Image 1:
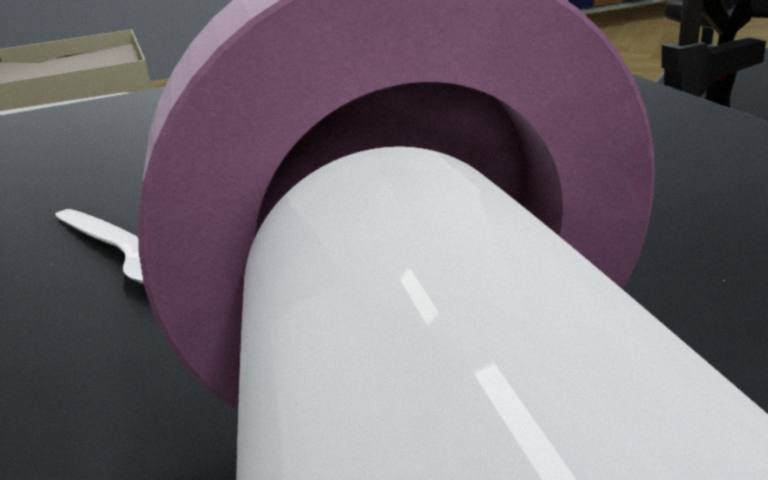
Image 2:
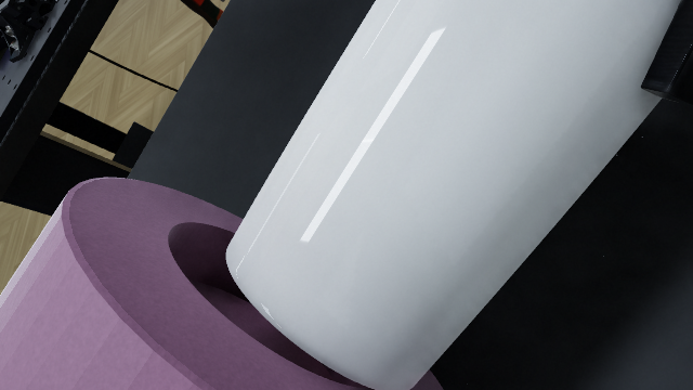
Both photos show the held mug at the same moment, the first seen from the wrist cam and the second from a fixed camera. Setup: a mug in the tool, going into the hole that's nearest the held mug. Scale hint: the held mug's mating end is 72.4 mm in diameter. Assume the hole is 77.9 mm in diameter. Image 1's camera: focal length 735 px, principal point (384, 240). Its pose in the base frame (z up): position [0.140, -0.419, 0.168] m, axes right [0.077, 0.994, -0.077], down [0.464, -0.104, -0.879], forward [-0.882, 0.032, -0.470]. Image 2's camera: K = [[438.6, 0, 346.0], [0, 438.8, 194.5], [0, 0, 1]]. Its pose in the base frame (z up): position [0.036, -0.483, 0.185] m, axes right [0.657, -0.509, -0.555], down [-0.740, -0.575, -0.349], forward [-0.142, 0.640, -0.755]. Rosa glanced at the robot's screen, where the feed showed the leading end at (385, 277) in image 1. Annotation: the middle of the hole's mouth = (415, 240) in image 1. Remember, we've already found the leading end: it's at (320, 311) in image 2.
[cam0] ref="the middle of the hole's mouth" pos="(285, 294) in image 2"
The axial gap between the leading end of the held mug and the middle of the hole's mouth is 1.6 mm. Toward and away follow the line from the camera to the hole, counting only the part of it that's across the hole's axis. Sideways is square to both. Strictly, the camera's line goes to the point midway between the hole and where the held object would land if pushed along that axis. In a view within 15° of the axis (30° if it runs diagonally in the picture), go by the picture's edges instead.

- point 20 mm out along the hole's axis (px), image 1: (440, 280)
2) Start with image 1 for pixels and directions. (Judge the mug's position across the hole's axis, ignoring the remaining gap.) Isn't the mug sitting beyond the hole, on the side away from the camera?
Yes
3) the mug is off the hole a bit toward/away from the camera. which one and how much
away, 4.2 mm
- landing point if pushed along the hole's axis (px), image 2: (317, 316)
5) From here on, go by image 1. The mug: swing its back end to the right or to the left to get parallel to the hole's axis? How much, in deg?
1° right
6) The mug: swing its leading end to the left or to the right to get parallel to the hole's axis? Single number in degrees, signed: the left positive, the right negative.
1
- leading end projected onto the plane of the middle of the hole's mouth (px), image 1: (384, 274)
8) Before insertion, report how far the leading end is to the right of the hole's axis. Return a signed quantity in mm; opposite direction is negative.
-10.8
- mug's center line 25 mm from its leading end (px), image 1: (412, 334)
